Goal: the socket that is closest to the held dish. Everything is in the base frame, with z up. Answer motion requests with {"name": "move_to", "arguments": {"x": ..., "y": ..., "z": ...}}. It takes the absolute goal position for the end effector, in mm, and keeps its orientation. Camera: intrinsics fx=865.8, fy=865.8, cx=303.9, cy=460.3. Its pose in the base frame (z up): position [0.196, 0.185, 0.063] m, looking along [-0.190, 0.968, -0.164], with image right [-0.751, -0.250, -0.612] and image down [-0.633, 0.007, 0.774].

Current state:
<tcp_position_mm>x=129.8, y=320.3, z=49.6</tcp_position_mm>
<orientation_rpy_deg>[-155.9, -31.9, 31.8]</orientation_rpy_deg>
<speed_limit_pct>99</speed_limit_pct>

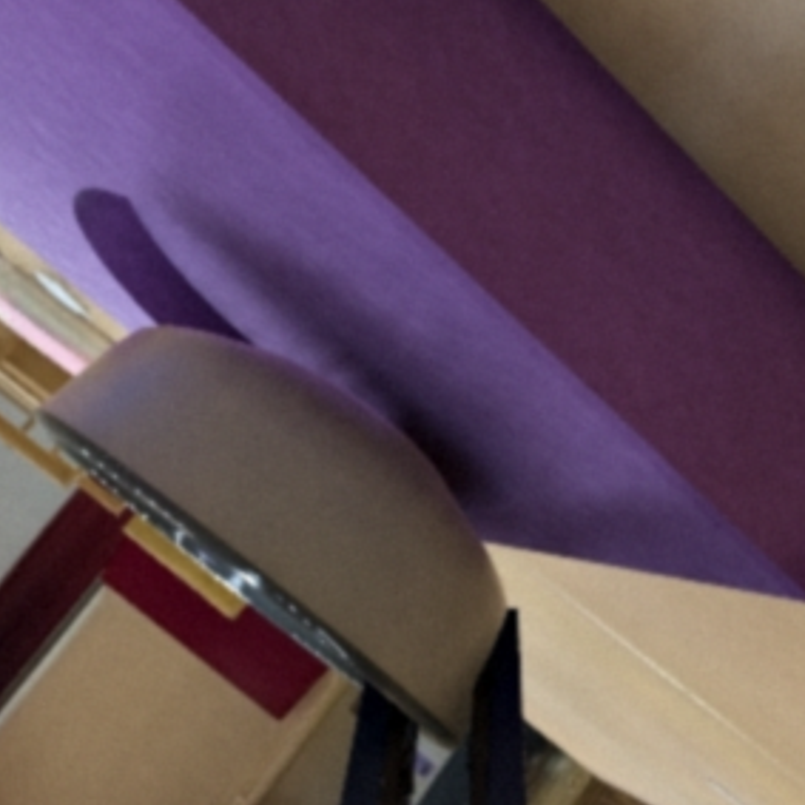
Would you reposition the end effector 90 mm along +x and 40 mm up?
{"name": "move_to", "arguments": {"x": 219.8, "y": 320.3, "z": 89.6}}
